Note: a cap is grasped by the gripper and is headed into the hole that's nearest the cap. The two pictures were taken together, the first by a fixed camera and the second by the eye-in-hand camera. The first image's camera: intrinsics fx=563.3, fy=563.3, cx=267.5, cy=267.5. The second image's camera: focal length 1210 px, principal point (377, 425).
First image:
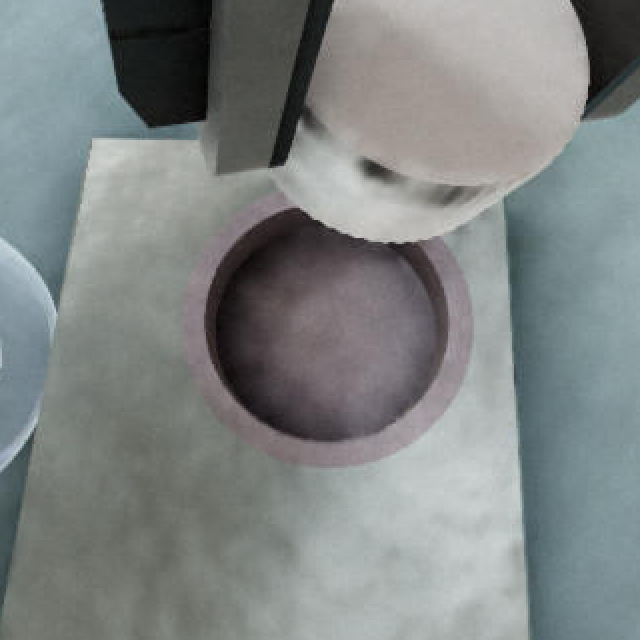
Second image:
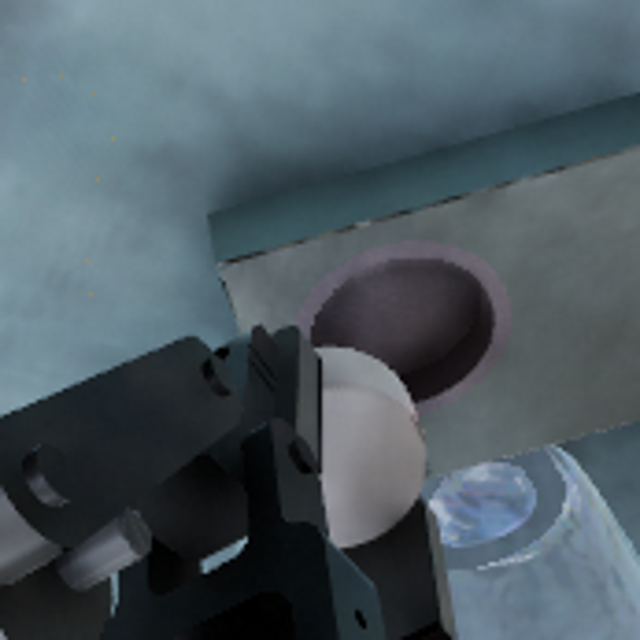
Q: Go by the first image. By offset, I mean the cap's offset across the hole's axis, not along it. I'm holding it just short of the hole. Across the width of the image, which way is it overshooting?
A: To the right.
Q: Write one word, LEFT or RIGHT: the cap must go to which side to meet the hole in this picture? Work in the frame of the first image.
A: LEFT
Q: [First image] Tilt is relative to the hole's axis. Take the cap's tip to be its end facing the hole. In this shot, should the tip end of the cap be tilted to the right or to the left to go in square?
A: It should be tilted to the right.
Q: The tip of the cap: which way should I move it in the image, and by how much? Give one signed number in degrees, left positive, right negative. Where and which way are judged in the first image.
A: -14.8°
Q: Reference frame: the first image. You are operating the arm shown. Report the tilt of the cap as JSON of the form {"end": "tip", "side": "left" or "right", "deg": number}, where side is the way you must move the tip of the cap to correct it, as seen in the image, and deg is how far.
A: {"end": "tip", "side": "right", "deg": 14.8}
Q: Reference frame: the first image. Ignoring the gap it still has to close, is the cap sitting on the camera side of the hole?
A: No
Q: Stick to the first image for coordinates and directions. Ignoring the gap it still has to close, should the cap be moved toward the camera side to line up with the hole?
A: Yes
